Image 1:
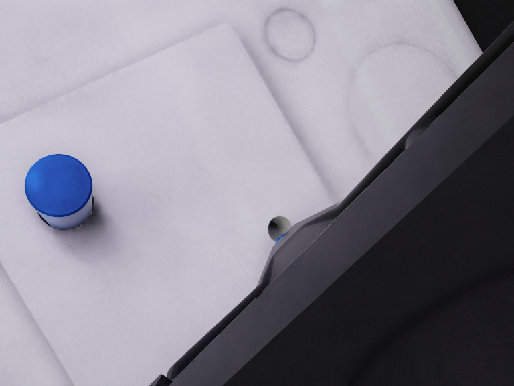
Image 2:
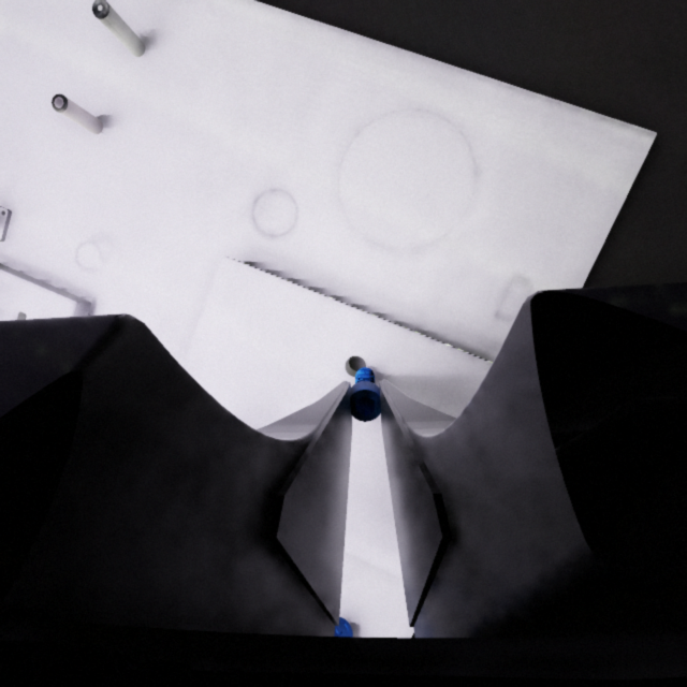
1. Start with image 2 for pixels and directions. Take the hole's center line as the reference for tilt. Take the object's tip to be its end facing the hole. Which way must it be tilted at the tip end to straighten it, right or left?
right
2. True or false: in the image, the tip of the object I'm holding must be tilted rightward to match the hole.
True
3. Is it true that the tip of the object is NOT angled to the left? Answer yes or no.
no
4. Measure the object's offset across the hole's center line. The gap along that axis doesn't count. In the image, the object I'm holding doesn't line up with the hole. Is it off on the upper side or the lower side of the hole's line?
lower
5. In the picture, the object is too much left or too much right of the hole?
Too much right
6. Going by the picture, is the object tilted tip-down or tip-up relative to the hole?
tip-up
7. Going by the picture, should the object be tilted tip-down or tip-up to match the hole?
tip-down
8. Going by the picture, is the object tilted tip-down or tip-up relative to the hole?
tip-up
